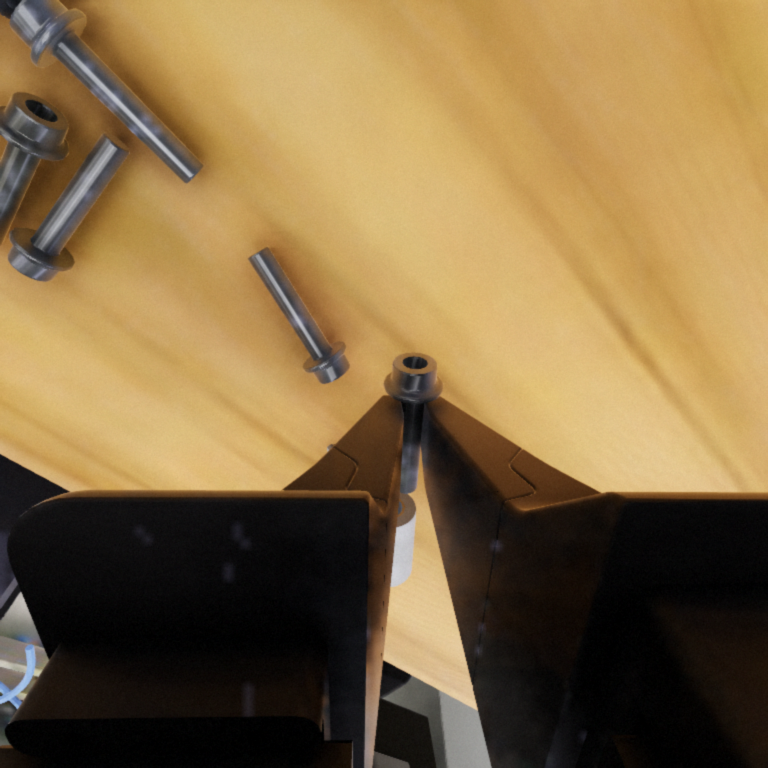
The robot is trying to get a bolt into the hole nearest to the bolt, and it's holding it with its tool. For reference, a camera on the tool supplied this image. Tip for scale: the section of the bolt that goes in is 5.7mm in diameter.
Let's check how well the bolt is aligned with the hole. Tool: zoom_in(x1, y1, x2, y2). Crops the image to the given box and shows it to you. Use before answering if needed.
zoom_in(280, 370, 470, 560)
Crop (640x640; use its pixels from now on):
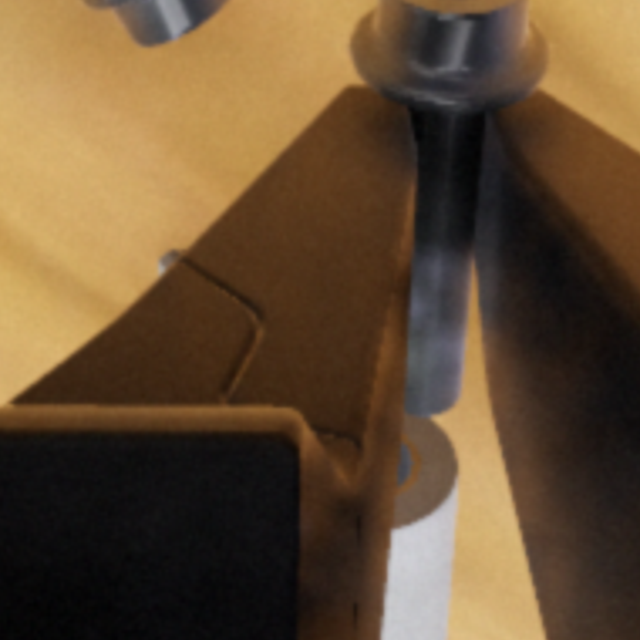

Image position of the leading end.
(423, 391)

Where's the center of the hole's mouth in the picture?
(369, 461)

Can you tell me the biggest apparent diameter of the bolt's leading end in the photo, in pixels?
77 px

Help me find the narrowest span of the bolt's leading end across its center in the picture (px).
54 px

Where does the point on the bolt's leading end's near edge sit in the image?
(422, 420)

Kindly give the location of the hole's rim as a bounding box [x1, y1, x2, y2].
[326, 429, 413, 495]

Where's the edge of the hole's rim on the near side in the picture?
(367, 495)

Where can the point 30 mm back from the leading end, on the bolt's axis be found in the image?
(448, 59)

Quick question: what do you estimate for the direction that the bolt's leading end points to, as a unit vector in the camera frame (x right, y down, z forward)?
[-0.03, 0.84, 0.54]

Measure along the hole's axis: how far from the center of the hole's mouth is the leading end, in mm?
10.1 mm

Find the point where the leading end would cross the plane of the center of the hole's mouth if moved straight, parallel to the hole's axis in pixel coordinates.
(417, 484)

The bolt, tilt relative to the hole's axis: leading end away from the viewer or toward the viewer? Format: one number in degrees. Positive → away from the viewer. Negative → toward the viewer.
0.2

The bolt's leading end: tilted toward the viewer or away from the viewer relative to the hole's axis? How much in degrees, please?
away, 0.2 degrees

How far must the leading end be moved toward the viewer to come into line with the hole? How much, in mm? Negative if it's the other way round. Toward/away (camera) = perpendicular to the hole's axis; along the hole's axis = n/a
-2.1

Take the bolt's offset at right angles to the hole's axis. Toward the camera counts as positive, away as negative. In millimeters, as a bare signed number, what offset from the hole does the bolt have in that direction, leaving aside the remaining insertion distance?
2.1

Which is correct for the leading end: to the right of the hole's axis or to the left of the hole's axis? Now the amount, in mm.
right, 3.9 mm
